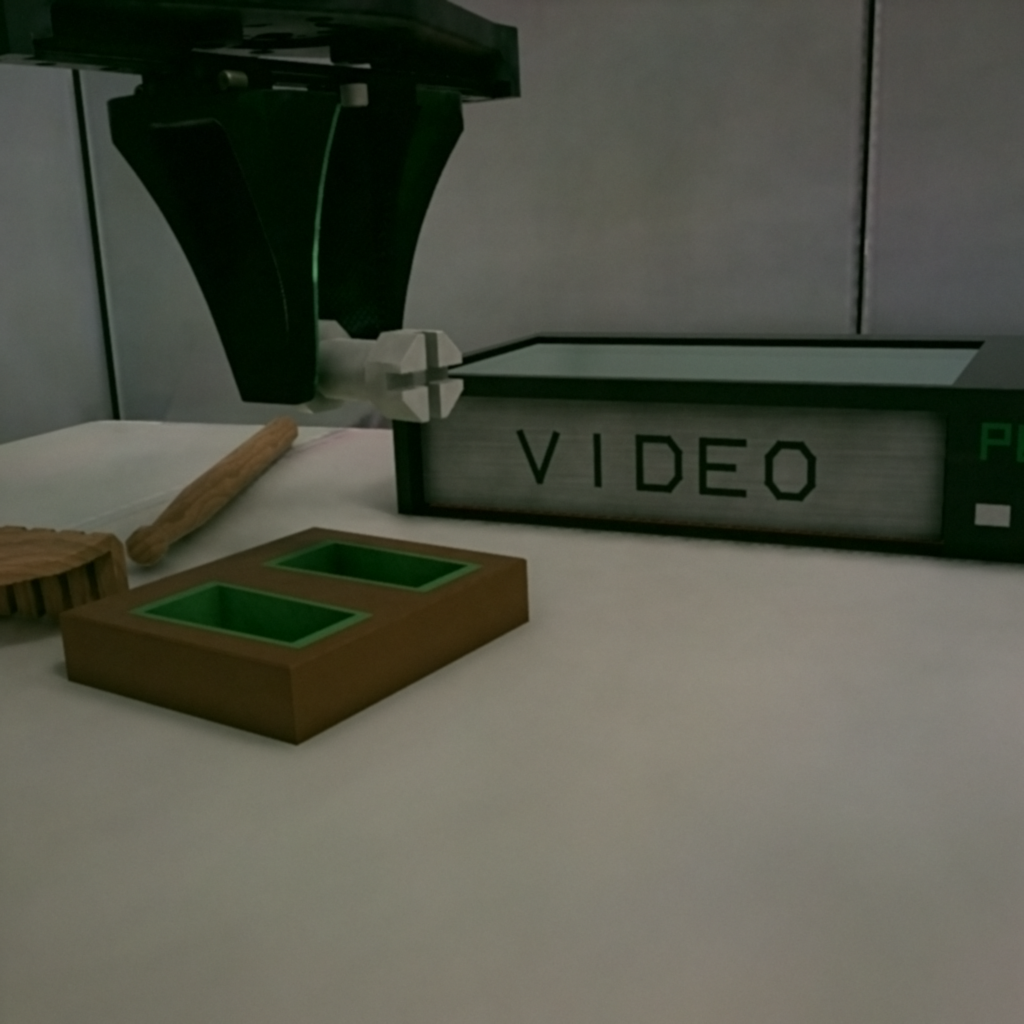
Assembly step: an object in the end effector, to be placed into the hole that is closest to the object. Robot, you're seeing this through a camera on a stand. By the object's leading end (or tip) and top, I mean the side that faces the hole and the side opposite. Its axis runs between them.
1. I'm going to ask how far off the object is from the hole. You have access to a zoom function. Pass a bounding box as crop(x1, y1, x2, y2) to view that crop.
crop(190, 270, 590, 670)
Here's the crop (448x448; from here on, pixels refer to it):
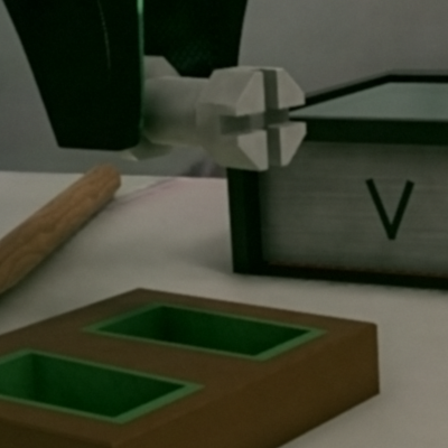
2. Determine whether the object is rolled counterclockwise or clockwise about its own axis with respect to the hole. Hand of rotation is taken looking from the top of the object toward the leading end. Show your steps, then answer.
Across its leading end, its midline runs from (180, 167) to (221, 159)
Matched to the hole, that would run from (182, 168) to (219, 159)
So it's rolled about 7° clockwise
Answer: clockwise
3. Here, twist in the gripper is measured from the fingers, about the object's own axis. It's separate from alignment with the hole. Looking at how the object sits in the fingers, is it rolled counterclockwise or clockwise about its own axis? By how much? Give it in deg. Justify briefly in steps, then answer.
Across its leading end, its midline runs from (180, 167) to (221, 159)
Square in the fingers, that would run from (182, 168) to (219, 159)
So it's rolled about 7° clockwise
Answer: clockwise, 7°
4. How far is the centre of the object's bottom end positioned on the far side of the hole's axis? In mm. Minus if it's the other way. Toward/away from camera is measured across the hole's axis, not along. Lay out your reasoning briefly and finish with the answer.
Leading end at (201, 163), hole at (203, 329)
Gap along the axis ≈ 39.6 mm
Pushed straight in, it lands at (213, 338)
Its miss has a component of 9.2 px to the near side
Scale that way ≈ 1.24 px/mm
Offset = 9.2 / 1.24 = 7.4 mm
Answer: -7.4
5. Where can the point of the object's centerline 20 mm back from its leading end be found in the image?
(195, 70)
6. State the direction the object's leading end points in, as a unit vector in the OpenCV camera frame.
[0.04, 0.97, 0.25]
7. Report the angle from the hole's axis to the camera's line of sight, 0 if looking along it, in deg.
74°
